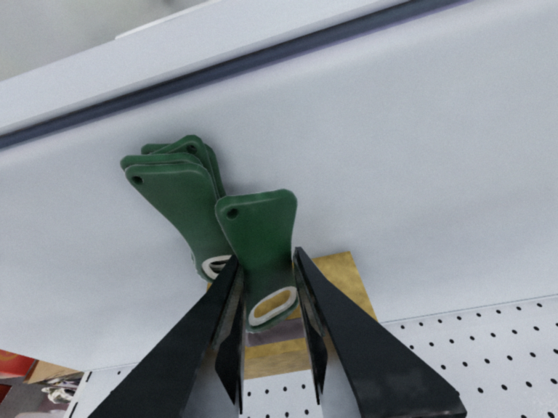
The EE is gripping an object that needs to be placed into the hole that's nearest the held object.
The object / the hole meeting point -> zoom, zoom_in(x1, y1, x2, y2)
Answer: zoom_in(50, 128, 340, 418)
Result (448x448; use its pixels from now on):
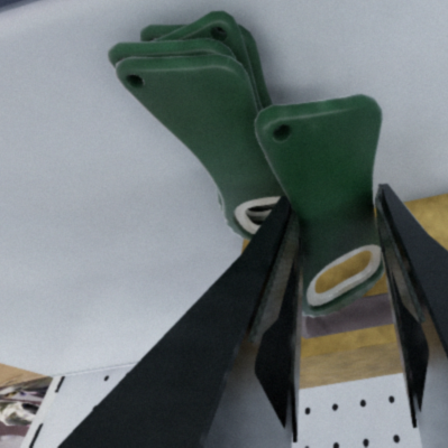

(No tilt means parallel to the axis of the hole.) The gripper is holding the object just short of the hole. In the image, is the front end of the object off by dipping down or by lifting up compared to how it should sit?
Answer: down

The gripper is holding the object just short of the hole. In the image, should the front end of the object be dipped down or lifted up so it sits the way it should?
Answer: up

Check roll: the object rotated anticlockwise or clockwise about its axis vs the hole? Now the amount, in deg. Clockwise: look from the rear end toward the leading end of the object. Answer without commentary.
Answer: 25.6° anticlockwise

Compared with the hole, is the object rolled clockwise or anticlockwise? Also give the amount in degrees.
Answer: 25.6° anticlockwise

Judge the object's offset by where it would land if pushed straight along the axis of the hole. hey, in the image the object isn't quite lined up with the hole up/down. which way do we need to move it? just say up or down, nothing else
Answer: down

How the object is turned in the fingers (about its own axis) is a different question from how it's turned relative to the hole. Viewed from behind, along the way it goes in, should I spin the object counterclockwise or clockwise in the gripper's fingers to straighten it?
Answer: clockwise

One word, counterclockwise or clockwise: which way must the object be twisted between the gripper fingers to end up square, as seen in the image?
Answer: clockwise

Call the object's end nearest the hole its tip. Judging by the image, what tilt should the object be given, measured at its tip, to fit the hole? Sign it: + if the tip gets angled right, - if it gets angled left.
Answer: 9.2°

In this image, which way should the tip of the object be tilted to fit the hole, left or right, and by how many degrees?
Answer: Right, 9.2 degrees

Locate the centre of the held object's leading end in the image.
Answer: [347, 300]

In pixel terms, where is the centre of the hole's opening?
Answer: [359, 313]

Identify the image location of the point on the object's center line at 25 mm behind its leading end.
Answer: [343, 271]

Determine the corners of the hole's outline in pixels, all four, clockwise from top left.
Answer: [305, 309], [412, 289], [418, 317], [305, 337]

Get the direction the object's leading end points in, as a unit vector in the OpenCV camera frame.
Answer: [0.07, 0.79, 0.61]

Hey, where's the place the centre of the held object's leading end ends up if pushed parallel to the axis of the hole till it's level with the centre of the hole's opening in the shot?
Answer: [351, 307]

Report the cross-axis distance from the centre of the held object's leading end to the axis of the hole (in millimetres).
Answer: 4.5

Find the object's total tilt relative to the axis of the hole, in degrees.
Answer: 10.5
